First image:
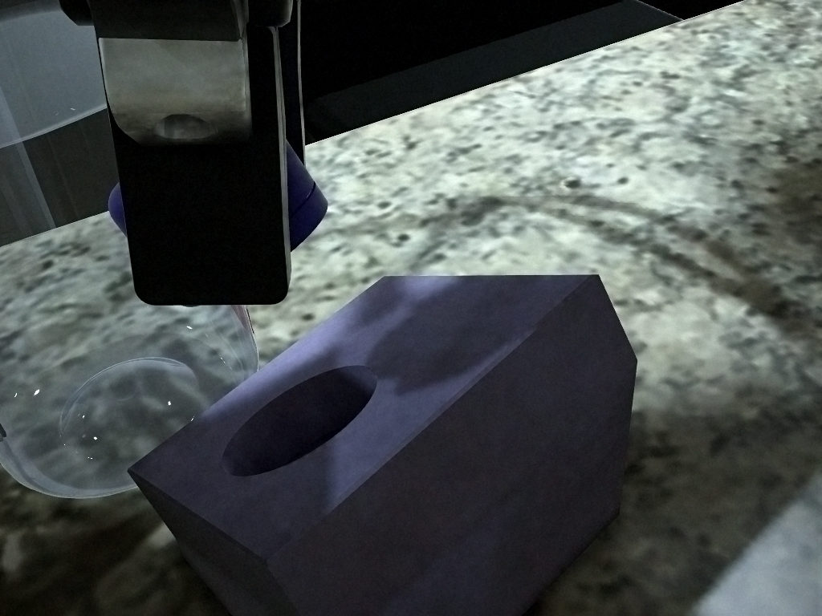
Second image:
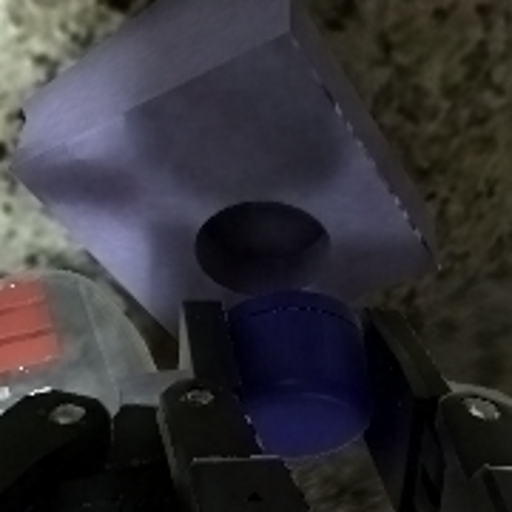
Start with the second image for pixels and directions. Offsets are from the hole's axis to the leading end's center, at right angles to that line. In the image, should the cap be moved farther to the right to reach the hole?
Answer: No
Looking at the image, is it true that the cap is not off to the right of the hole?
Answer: No
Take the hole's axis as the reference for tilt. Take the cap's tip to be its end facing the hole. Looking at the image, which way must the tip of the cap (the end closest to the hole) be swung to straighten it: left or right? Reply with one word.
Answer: right
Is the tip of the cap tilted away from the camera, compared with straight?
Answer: No
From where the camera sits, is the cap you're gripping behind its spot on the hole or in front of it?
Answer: In front
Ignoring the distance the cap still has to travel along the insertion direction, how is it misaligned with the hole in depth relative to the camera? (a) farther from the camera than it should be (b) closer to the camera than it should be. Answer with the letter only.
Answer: b
